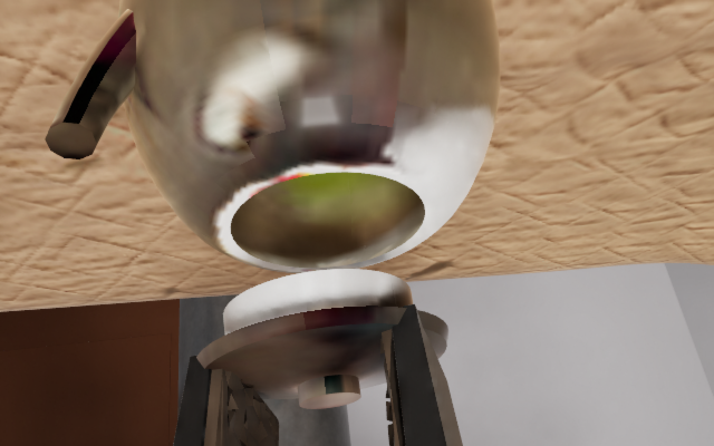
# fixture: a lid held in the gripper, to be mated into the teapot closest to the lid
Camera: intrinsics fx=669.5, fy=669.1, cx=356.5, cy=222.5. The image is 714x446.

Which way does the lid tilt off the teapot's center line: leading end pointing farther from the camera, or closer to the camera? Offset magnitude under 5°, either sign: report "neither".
neither
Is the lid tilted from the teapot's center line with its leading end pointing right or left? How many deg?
Left, 2°
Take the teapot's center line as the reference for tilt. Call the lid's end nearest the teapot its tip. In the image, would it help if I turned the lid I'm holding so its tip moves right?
Yes
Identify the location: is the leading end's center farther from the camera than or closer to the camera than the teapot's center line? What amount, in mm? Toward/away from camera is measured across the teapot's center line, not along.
Closer, 2 mm
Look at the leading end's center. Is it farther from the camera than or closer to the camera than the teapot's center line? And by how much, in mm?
Closer, 2 mm
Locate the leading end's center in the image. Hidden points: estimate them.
(318, 308)
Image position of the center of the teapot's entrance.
(329, 225)
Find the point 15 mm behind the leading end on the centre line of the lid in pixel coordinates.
(328, 387)
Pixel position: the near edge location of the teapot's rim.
(325, 172)
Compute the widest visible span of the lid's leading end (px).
189 px
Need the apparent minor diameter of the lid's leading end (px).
66 px
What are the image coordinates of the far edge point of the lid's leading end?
(322, 336)
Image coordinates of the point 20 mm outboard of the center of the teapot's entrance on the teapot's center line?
(338, 317)
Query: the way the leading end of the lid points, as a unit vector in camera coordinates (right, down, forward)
[-0.15, -0.88, 0.45]
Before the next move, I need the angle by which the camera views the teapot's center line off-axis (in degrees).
61°
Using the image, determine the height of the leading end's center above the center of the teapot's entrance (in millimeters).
18 mm
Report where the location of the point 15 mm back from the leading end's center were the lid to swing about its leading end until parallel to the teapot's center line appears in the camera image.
(325, 387)
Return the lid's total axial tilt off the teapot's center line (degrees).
2°
